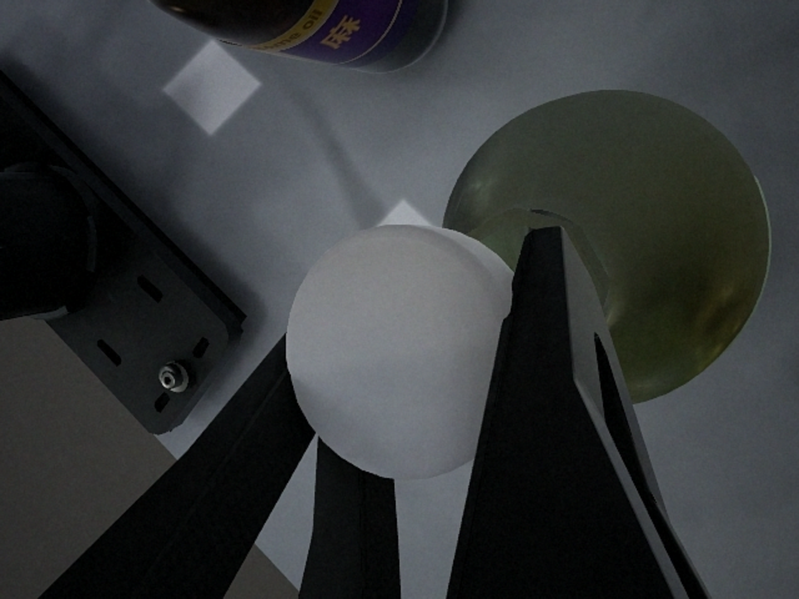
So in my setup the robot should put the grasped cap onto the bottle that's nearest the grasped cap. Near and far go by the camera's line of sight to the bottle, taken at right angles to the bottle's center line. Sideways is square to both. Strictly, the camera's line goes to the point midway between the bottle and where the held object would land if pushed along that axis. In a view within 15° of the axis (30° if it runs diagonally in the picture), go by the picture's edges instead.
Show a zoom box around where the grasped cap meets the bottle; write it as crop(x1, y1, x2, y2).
crop(270, 130, 680, 540)
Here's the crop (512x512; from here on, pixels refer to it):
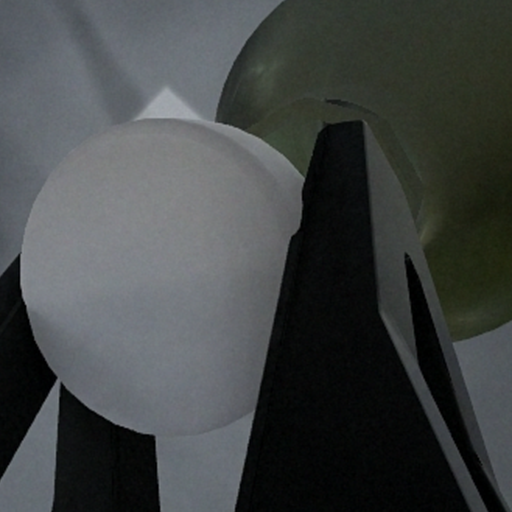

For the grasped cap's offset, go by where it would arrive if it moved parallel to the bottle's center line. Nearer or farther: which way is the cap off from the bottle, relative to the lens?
Farther

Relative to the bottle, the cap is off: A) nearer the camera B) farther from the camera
B

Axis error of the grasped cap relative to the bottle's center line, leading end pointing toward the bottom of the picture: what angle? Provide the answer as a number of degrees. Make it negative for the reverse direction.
+6

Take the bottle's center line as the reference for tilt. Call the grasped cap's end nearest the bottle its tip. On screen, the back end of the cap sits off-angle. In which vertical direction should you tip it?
Down
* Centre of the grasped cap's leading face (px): (197, 267)
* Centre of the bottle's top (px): (306, 207)
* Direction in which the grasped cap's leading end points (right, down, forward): [0.42, -0.05, 0.91]

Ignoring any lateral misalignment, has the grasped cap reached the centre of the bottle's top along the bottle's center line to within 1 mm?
No
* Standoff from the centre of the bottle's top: 20 mm
